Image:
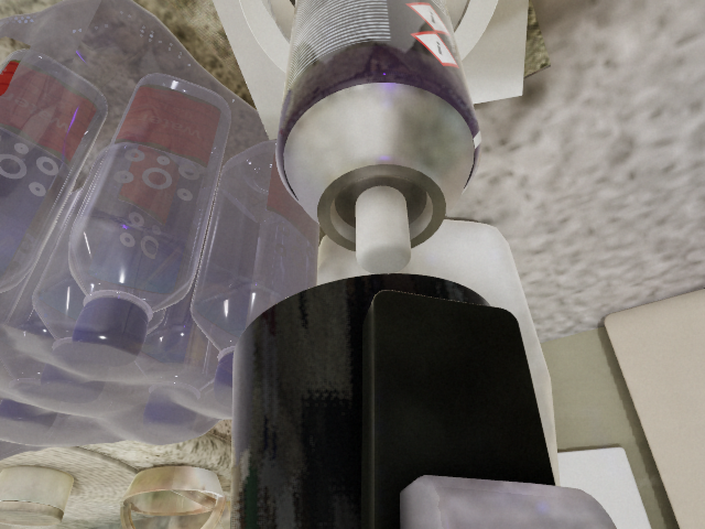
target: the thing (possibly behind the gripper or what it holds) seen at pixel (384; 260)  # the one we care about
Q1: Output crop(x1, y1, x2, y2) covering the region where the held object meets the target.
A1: crop(120, 89, 560, 529)
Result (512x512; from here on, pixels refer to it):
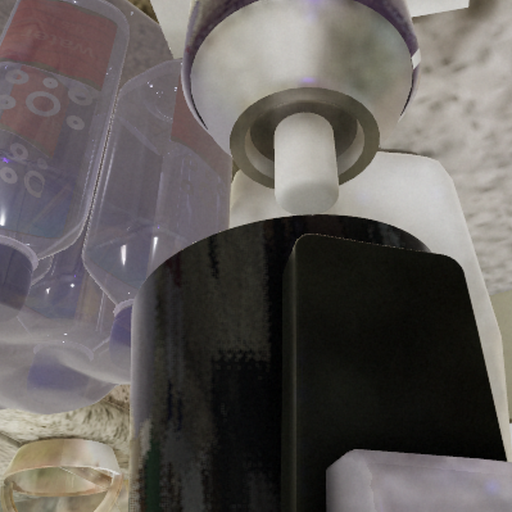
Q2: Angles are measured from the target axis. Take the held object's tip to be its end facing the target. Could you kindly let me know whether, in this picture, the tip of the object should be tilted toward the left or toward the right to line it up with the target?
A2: The tip should be tilted toward the right.
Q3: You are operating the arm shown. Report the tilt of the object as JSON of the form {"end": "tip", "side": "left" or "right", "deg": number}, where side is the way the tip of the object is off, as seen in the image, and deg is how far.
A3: {"end": "tip", "side": "left", "deg": 7}
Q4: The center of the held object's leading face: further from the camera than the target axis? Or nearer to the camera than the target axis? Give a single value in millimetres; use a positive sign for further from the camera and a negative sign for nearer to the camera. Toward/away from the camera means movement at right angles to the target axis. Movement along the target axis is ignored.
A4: 4.5
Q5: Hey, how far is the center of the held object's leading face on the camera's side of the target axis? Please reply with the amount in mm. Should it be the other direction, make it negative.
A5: -4.5
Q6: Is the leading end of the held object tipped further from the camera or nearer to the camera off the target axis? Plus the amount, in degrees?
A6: further, 1°
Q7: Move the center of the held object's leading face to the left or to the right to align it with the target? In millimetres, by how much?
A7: right, 4.3 mm
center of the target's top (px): [307, 199]
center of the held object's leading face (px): [288, 309]
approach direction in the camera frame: [-0.01, -0.78, 0.62]
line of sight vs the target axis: 51°
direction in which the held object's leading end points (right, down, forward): [-0.12, -0.77, 0.63]
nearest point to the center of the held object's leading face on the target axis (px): [313, 295]
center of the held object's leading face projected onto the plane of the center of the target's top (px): [285, 215]
